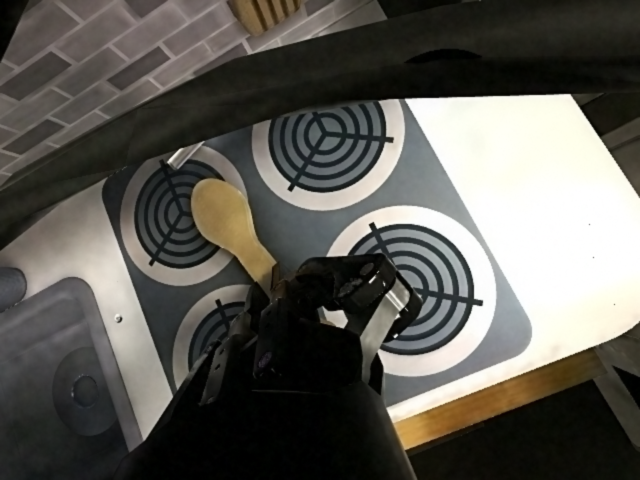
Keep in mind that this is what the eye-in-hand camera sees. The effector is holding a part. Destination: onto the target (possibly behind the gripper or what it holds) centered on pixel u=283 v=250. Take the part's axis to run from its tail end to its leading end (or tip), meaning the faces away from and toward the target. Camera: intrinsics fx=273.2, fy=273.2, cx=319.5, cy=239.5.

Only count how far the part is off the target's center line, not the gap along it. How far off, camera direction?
12.7 mm too far from the camera.

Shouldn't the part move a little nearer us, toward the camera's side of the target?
Yes

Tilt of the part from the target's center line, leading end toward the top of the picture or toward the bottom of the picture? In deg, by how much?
up, 1°

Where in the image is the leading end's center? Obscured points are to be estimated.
(261, 268)

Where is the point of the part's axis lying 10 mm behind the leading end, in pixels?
(255, 268)

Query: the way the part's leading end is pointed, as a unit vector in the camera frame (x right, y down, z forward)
[0.18, 0.06, 0.98]

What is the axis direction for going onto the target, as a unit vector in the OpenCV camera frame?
[0.17, 0.07, 0.98]

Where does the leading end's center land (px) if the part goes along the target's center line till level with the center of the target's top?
(267, 267)
